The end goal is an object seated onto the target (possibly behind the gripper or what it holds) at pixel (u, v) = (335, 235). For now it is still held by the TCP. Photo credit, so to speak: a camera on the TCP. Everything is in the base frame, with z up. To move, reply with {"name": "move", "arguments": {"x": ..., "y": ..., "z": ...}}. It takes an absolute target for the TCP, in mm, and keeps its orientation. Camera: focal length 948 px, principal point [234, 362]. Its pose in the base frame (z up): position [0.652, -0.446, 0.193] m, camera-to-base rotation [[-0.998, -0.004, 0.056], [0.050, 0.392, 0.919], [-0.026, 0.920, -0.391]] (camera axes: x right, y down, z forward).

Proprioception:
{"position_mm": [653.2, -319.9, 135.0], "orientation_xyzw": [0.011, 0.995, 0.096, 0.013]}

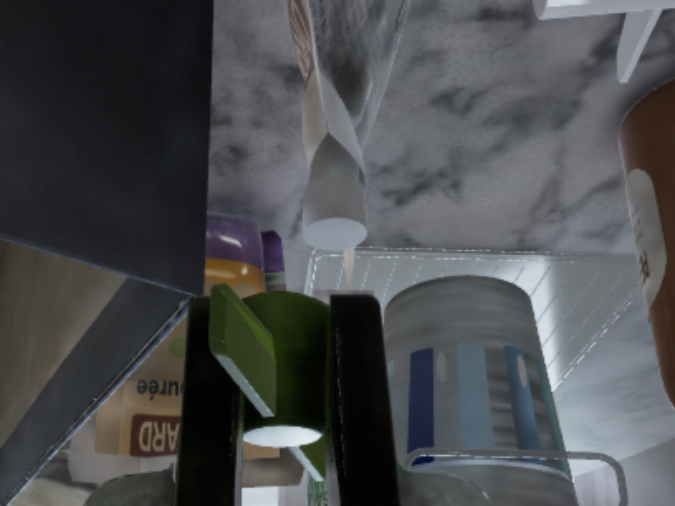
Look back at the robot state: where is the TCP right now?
[653.2, -319.9, 135.0]
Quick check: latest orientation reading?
[0.011, 0.995, 0.096, 0.013]
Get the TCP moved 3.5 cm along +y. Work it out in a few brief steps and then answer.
Now at [653.2, -319.9, 135.0]
Move by [0.0, 35.0, 0.0]
x: 653.2 + 0.0 = 653.2
y: -319.9 + 35.0 = -284.9
z: 135.0 + 0.0 = 135.0
So: {"name": "move", "arguments": {"x": 653.2, "y": -284.9, "z": 135.0}}
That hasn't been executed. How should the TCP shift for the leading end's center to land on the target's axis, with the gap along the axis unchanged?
{"name": "move", "arguments": {"x": 644.5, "y": -323.6, "z": 135.0}}
